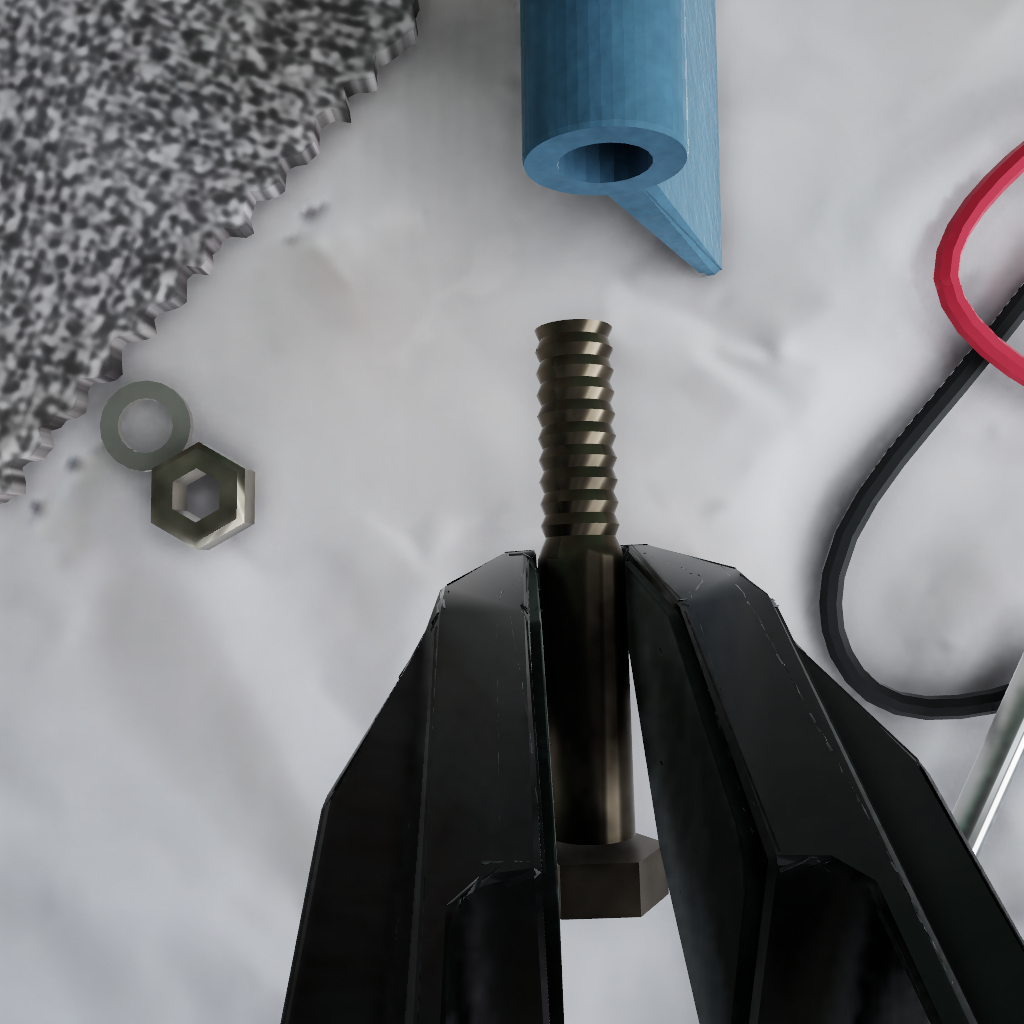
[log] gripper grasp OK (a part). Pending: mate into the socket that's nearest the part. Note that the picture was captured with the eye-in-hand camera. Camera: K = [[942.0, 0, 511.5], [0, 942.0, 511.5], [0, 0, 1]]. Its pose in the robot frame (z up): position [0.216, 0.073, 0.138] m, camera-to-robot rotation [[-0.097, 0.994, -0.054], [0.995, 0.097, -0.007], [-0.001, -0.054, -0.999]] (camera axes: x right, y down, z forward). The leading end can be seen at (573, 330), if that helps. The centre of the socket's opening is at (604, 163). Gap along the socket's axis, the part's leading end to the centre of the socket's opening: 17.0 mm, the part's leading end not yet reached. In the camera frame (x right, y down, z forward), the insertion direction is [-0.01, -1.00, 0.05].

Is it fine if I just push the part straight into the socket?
No. Shift the part 3.7 mm to the right and 2.6 mm toward the viewer. Then slide it straight in.
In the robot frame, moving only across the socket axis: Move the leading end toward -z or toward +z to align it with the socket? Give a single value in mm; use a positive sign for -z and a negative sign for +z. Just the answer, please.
-2.9
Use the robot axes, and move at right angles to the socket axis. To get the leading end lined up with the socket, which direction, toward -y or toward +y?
+y
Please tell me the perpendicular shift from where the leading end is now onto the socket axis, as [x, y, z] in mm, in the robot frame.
[-0.4, 3.4, 2.9]
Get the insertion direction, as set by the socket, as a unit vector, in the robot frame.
[-0.99, -0.11, 0.00]
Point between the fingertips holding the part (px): (576, 566)
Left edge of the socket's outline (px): (557, 166)
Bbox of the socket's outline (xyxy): [557, 142, 652, 182]
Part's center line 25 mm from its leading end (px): (581, 562)
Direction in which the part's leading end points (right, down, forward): [-0.03, -1.00, 0.08]
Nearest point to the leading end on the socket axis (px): (608, 322)
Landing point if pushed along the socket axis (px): (570, 175)
